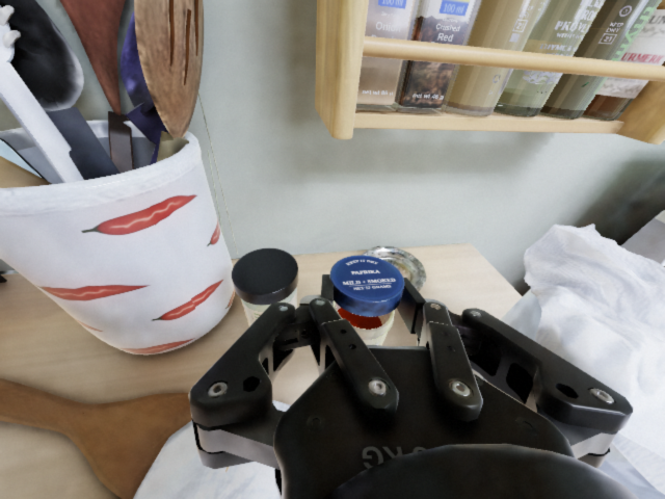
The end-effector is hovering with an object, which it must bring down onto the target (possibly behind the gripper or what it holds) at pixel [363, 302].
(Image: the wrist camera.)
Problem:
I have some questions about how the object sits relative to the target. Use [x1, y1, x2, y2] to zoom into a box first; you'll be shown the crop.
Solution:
[290, 230, 430, 370]
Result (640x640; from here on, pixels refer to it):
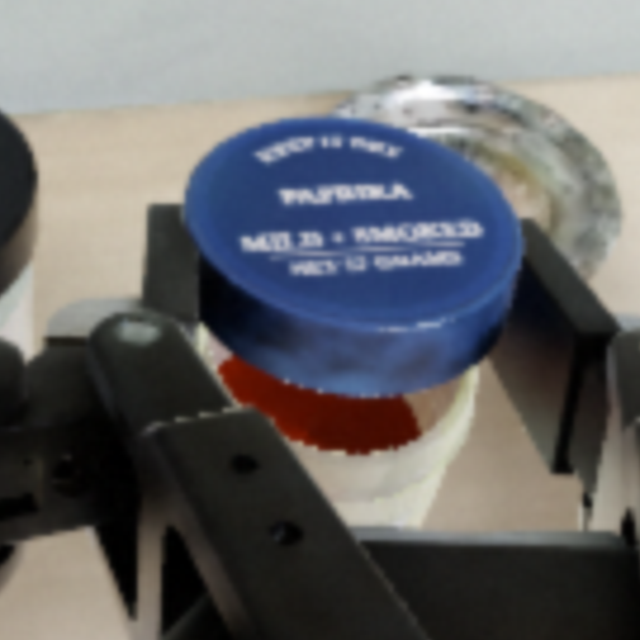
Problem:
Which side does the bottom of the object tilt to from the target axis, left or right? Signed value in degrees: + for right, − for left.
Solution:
+4
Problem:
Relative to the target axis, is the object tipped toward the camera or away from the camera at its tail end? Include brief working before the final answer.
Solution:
Bottom at (340, 270)
10 mm back along its center line: (349, 220)
If it were straight, that would be at (352, 227)
The difference has a component of 7.1 px away from the camera
At about 4.89 px/mm, that's 7.1 / 4.89 = 1.5 mm
Its tail end leans asin(1.5 / 10) = 9° that way, so its bottom points toward the camera
So: Away
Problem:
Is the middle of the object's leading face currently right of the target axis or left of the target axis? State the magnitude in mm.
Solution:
Left, 1.9 mm
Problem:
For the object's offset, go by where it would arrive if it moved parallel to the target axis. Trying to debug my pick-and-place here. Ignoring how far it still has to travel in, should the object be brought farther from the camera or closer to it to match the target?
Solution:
Closer
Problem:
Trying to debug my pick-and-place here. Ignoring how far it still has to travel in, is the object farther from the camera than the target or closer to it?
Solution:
Farther
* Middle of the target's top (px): (336, 332)
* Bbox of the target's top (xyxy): [195, 224, 479, 464]
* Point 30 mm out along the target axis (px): (372, 206)
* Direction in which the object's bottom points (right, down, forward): [-0.05, 0.85, 0.53]
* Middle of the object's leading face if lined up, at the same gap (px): (349, 287)
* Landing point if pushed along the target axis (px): (328, 315)
